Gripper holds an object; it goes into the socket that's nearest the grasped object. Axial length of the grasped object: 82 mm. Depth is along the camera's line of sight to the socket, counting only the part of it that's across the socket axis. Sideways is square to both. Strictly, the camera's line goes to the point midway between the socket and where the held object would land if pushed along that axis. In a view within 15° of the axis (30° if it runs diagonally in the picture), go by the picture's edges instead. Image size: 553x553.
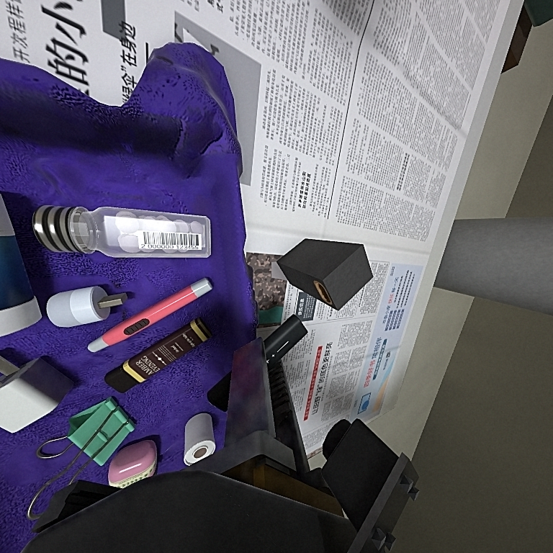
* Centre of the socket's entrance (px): (322, 292)
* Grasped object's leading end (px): (300, 323)
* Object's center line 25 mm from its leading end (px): (277, 345)
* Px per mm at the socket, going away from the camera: 0.4
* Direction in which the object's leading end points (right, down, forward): [0.75, -0.62, 0.20]
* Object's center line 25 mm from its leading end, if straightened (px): (277, 345)
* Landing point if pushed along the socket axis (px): (327, 298)
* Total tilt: 0 degrees
